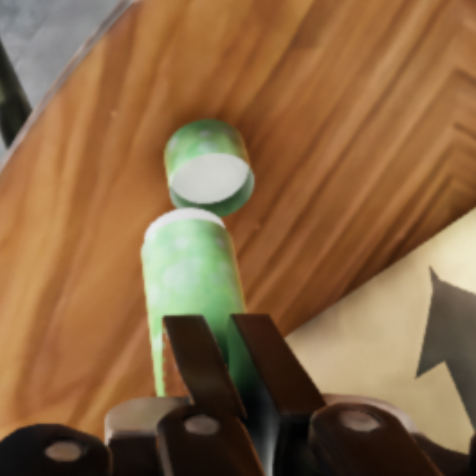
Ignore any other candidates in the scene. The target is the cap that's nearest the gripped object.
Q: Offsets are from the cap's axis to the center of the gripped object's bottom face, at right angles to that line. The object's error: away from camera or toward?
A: Toward the camera.
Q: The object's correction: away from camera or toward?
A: Away from the camera.
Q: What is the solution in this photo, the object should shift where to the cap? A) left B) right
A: B
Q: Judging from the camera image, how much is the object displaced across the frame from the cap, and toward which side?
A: 7.4 mm toward the left
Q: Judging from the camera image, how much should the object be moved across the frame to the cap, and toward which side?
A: 7.4 mm toward the right
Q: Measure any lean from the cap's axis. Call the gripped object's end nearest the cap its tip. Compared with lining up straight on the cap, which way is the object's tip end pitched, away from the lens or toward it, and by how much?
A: Toward the lens, 8°
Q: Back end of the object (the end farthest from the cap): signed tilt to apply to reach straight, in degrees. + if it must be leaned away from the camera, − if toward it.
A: -8°
